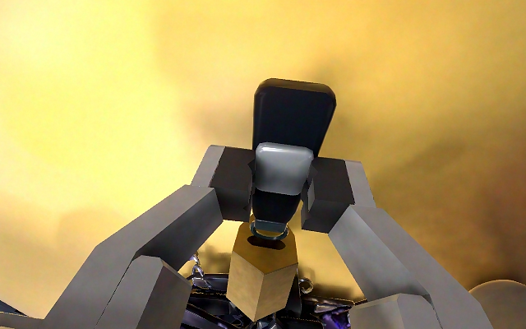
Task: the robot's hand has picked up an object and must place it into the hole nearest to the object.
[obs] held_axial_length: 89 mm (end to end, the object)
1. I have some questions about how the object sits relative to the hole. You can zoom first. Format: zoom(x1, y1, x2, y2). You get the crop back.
zoom(180, 120, 350, 290)
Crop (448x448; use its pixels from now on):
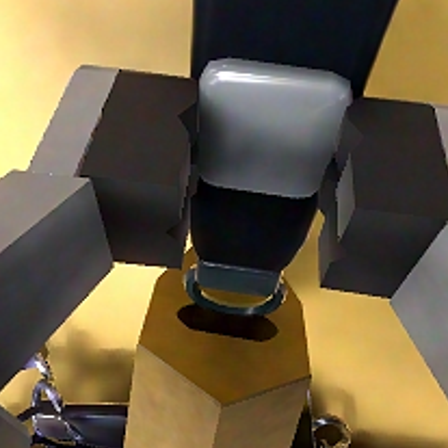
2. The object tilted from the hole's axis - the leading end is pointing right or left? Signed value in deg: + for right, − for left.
0
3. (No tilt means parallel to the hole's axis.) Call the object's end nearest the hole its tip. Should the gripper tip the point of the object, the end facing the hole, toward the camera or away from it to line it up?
Toward the camera
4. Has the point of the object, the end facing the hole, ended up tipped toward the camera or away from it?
Away from it
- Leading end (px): x=229, y=312
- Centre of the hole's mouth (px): x=227, y=321
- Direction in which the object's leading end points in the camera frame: [-0.06, 0.68, 0.73]
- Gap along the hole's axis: 2.7 mm
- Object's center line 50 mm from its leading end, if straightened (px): x=274, y=99
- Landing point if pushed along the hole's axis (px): x=227, y=321
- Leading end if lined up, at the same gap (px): x=229, y=312
